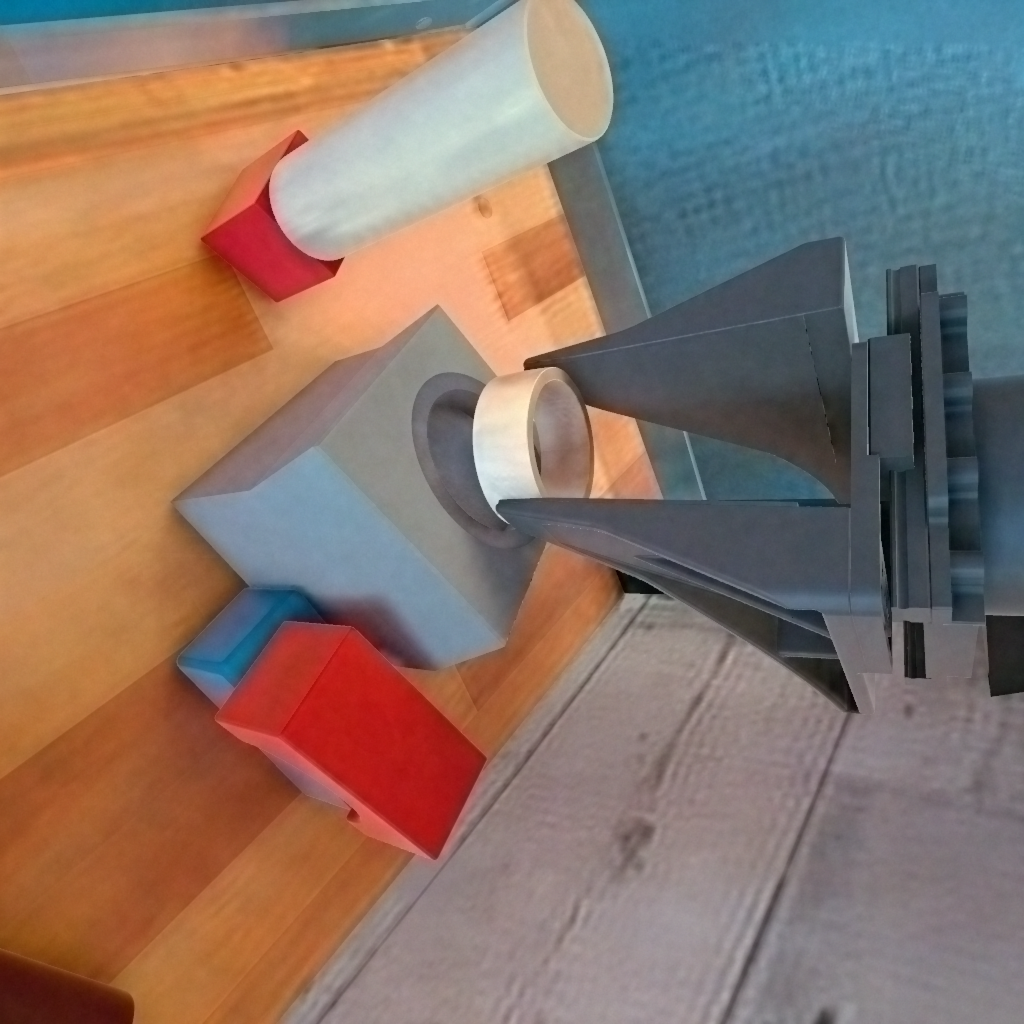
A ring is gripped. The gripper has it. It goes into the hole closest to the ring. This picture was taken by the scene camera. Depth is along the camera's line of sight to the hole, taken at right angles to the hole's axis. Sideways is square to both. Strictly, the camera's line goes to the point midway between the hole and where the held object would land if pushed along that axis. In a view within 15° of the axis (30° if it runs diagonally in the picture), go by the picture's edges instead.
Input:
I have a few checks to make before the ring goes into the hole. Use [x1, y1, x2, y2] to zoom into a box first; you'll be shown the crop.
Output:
[360, 360, 610, 610]
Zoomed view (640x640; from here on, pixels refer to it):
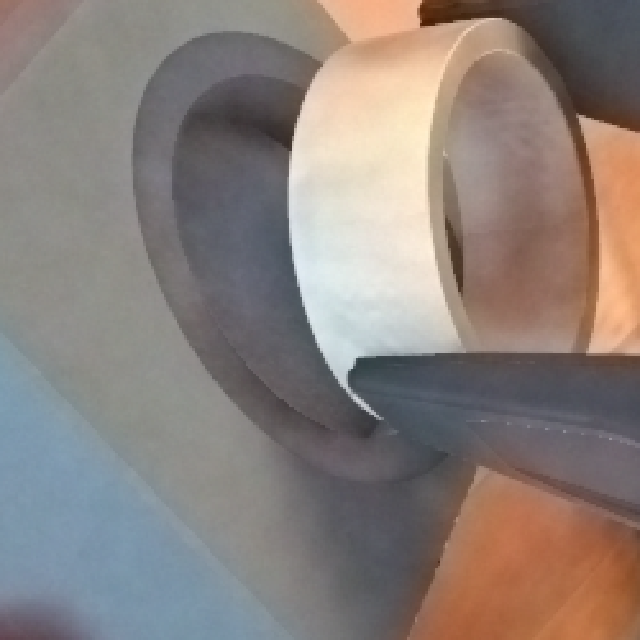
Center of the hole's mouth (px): (319, 252)
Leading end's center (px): (389, 232)
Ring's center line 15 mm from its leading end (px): (521, 217)
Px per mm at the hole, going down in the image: 9.4
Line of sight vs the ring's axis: 61°
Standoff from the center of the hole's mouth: 9.5 mm
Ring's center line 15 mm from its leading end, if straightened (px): (500, 171)
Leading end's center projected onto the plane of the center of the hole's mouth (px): (324, 268)
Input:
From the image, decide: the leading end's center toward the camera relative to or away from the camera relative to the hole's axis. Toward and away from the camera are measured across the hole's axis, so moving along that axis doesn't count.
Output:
Toward
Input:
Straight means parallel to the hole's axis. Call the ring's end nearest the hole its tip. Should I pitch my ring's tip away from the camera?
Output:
Yes.
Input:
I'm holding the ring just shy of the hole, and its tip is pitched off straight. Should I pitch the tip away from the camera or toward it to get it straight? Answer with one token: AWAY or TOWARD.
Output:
AWAY
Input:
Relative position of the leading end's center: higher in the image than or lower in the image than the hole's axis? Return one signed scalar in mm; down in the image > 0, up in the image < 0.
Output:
1.7
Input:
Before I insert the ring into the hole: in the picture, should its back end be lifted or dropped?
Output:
Lifted
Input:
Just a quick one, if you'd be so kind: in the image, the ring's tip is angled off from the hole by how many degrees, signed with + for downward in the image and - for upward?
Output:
-19°
